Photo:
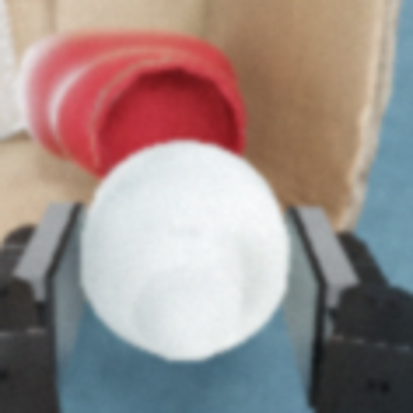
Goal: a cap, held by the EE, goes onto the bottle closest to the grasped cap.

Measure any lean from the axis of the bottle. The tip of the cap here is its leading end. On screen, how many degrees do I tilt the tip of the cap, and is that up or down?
4.2°, down
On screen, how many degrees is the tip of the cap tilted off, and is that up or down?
4.2°, up
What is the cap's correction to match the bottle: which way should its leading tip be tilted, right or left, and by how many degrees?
Left, 10.7 degrees
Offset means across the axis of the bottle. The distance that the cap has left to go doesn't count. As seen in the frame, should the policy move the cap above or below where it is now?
Above
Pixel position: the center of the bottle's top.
(170, 139)
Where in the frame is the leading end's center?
(184, 235)
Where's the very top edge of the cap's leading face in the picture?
(184, 140)
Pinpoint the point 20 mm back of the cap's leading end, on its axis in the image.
(184, 274)
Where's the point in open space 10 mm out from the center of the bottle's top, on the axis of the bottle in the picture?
(178, 147)
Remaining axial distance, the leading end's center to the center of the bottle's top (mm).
Unclear from nearly end-on: roughly 12 to 31 mm. A look from the side would help.
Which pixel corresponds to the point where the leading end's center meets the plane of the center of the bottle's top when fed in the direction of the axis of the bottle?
(171, 214)
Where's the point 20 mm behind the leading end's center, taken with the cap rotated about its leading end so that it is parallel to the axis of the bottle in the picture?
(204, 267)
